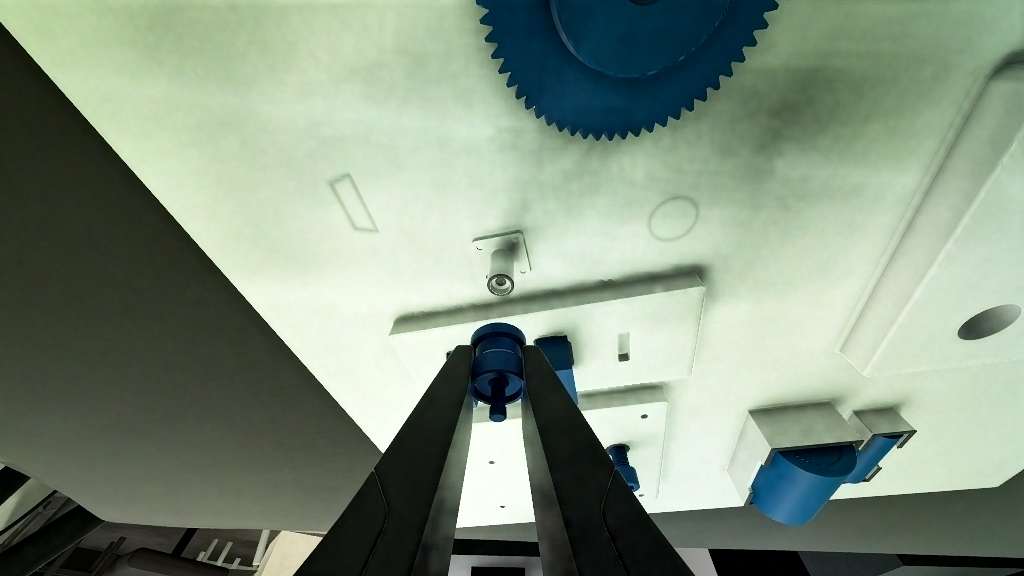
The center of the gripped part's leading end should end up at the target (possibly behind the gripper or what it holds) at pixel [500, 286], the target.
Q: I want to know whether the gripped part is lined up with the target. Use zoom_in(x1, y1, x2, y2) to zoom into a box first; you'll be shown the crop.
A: zoom_in(340, 210, 580, 450)
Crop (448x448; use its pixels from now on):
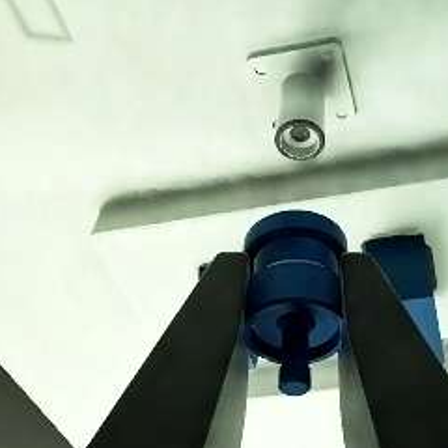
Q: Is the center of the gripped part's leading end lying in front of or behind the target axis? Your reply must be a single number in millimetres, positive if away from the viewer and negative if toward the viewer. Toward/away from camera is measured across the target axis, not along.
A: 3
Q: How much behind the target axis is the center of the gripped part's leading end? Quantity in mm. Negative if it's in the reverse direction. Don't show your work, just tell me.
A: 3
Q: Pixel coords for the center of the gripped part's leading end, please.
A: (295, 244)
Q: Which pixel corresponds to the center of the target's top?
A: (299, 142)
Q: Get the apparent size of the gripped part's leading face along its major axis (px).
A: 104 px
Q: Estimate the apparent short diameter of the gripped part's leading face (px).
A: 71 px
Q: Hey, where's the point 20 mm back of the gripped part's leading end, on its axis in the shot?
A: (293, 370)
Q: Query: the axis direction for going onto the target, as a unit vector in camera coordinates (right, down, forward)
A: [0.00, -0.60, 0.80]
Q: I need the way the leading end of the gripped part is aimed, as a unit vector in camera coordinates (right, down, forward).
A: [-0.02, -0.61, 0.79]
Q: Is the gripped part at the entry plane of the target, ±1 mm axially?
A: No
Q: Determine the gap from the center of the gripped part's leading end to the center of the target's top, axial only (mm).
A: 20 mm
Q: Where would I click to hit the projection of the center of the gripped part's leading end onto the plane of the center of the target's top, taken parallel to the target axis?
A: (300, 158)
